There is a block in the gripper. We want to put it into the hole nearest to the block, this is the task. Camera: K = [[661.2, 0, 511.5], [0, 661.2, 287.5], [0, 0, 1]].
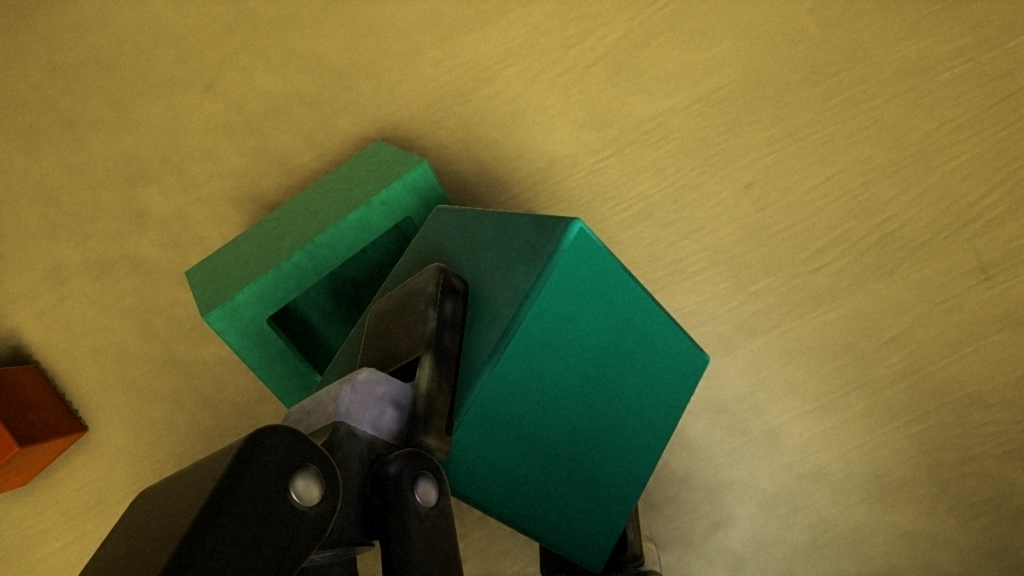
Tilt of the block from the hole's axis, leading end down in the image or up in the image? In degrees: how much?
9° down
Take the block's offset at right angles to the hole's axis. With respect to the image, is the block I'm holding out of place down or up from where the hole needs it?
up
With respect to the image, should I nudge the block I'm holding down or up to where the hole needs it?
down
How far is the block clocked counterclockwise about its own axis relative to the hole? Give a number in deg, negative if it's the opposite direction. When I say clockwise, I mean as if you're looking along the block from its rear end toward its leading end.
16
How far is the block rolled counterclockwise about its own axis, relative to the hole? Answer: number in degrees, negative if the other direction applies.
16
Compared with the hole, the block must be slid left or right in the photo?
Right
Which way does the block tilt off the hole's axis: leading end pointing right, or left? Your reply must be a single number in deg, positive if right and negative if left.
-6
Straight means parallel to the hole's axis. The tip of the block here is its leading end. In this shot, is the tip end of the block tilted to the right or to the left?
It's tilted to the left.
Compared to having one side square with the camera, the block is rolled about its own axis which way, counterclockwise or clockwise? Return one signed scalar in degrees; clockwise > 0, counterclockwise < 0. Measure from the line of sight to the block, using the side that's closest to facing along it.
10
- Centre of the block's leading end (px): (452, 349)
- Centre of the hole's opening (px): (385, 327)
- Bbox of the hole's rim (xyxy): [263, 213, 484, 432]
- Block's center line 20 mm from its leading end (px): (500, 370)
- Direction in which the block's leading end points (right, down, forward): [-0.59, -0.15, 0.79]
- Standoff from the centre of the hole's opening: 51.9 mm
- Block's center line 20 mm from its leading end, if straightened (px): (492, 386)
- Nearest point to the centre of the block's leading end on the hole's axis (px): (458, 404)
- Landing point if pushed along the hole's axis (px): (377, 282)
